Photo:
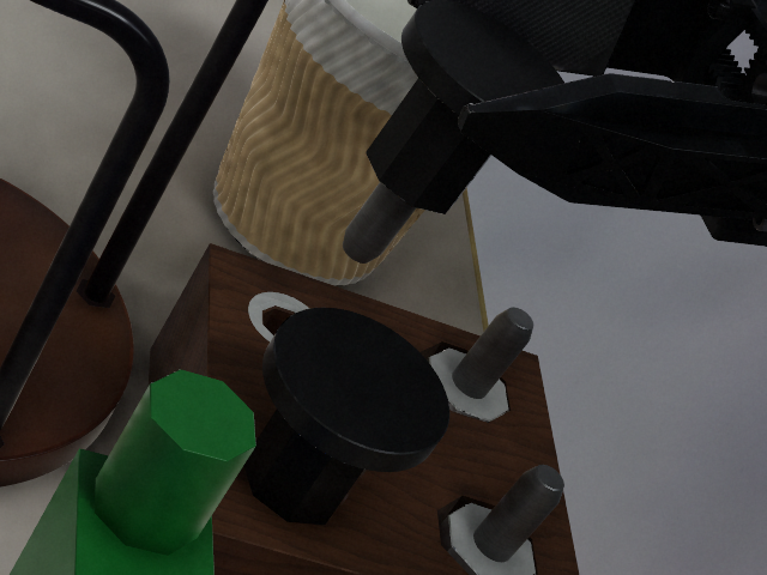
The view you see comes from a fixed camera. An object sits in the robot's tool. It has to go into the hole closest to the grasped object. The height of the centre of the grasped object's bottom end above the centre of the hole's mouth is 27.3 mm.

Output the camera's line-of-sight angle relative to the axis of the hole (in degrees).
53
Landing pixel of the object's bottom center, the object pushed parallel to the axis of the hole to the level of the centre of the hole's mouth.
(304, 334)
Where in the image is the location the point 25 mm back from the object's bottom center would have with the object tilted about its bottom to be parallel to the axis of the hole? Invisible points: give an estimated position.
(406, 172)
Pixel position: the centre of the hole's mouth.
(287, 322)
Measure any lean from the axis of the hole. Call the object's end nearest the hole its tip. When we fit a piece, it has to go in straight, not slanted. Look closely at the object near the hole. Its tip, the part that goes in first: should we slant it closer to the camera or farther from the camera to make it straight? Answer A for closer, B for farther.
B
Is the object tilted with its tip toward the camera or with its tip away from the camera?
It's tilted 3° with its tip toward the camera.
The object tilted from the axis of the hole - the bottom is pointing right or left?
Left
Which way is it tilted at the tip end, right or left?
left
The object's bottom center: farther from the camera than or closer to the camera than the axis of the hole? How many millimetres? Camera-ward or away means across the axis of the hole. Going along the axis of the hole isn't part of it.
0.4 mm closer
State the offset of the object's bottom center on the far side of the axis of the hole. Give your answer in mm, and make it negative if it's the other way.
-0.4
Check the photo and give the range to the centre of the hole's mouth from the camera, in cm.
41.9 cm
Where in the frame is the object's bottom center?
(355, 252)
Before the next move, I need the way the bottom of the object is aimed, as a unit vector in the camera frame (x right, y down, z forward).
[-0.52, 0.68, 0.51]
